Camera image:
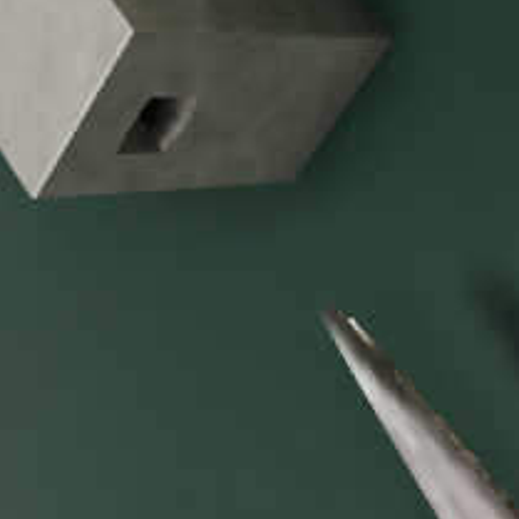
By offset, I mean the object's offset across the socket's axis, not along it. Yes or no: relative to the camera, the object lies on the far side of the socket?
No
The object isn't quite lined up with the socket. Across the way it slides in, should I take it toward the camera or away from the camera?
away
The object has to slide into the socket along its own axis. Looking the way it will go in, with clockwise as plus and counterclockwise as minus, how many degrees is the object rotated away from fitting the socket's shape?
+28°
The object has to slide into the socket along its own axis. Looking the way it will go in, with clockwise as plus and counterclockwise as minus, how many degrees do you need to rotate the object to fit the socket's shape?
-28°
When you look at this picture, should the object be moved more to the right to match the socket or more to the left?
left
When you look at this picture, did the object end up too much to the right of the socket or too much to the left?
right
